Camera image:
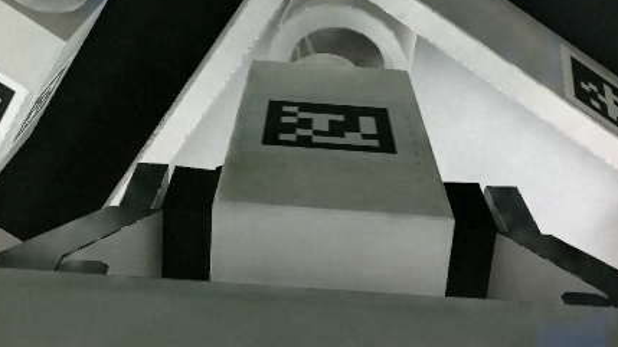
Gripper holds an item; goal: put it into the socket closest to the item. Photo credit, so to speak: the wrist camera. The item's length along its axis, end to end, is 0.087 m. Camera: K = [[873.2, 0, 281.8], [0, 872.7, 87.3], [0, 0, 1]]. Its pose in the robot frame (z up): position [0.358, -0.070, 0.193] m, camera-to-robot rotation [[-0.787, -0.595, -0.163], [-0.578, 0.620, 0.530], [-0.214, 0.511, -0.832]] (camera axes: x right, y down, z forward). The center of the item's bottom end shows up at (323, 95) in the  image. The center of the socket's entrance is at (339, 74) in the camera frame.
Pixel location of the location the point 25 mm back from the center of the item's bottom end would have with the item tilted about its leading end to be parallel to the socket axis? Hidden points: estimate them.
(301, 160)
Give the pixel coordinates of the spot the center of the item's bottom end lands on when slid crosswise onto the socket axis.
(336, 84)
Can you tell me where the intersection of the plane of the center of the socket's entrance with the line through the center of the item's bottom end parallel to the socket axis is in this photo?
(327, 84)
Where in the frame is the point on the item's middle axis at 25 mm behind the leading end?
(323, 136)
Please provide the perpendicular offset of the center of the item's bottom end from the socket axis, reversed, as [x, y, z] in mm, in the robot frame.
[-0.5, -4.1, 0.0]
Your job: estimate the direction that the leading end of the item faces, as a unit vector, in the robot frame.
[0.00, 0.28, -0.96]
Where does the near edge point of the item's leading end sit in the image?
(335, 53)
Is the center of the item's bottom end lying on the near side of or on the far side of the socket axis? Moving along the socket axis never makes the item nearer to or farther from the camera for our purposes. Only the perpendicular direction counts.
far side
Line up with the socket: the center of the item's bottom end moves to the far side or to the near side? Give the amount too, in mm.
3.6 mm to the near side
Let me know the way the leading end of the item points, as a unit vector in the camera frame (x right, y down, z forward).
[0.04, -0.31, 0.95]
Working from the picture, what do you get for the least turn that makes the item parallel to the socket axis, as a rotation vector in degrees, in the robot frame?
[-16, 0, 0]
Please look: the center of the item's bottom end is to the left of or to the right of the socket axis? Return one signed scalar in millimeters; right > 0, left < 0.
-2.0
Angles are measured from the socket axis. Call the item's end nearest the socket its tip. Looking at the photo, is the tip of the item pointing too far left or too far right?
It's pointing too far left.
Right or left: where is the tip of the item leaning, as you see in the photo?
left
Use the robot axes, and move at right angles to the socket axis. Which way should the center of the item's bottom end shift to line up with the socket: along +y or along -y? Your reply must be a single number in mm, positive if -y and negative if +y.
4.1
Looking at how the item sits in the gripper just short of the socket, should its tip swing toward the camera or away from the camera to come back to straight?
Its tip should swing 15.3° toward the camera.
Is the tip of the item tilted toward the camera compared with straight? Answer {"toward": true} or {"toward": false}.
{"toward": false}
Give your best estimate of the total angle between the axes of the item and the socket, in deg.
16.4
